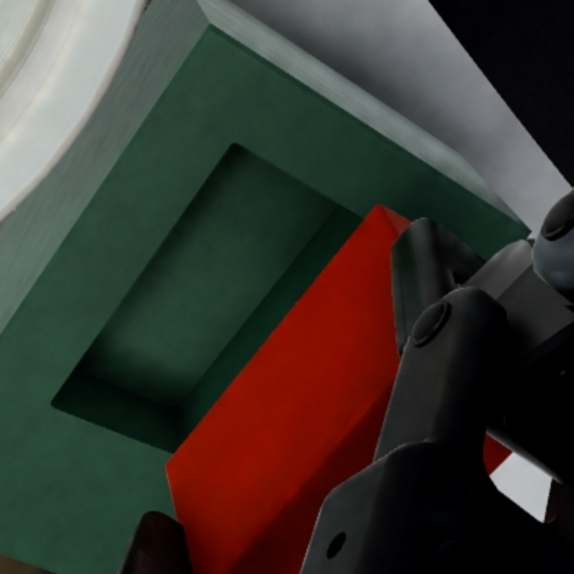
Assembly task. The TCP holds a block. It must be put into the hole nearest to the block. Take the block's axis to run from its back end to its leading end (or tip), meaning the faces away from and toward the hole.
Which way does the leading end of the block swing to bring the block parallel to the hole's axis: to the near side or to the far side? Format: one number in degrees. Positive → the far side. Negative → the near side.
+8
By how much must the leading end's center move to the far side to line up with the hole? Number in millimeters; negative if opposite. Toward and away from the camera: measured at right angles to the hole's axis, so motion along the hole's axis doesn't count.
+1.2
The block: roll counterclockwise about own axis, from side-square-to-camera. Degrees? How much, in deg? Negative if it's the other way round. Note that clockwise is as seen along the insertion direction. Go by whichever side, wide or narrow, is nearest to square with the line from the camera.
+33
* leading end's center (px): [332, 367]
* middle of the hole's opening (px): [212, 315]
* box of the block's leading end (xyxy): [163, 205, 497, 494]
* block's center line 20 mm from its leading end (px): [370, 451]
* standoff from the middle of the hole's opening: 31.4 mm
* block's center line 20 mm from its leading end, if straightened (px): [366, 438]
